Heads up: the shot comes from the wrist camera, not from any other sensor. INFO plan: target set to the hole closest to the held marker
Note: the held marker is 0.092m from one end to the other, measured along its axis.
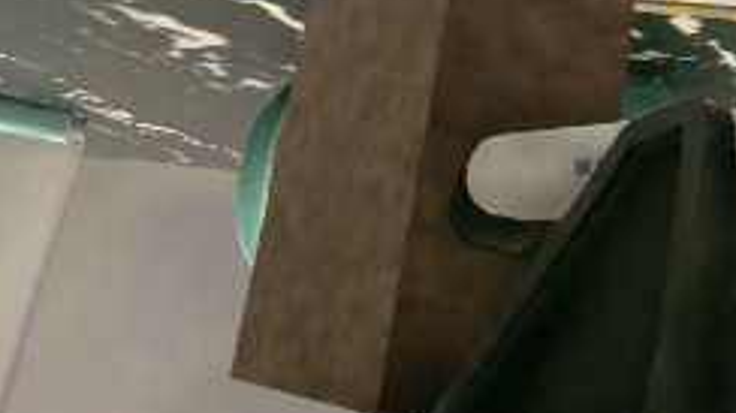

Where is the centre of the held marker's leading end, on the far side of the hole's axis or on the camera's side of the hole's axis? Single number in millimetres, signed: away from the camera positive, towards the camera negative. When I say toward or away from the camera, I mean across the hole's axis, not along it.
-2.5
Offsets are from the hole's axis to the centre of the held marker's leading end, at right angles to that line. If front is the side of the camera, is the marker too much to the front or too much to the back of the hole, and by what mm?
Too much to the front, 2.5 mm.
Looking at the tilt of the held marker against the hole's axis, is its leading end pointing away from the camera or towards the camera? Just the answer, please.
towards
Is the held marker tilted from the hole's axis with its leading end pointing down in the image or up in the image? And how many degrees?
up, 2 degrees
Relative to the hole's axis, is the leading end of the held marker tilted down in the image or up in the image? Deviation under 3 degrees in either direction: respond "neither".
neither
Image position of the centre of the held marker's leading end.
[505, 178]
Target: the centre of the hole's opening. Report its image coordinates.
[501, 207]
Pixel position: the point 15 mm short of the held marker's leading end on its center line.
[578, 174]
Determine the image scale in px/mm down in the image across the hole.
7.4
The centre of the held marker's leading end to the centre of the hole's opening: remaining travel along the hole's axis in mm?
5.8 mm
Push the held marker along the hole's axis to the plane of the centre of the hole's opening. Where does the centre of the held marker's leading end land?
[482, 180]
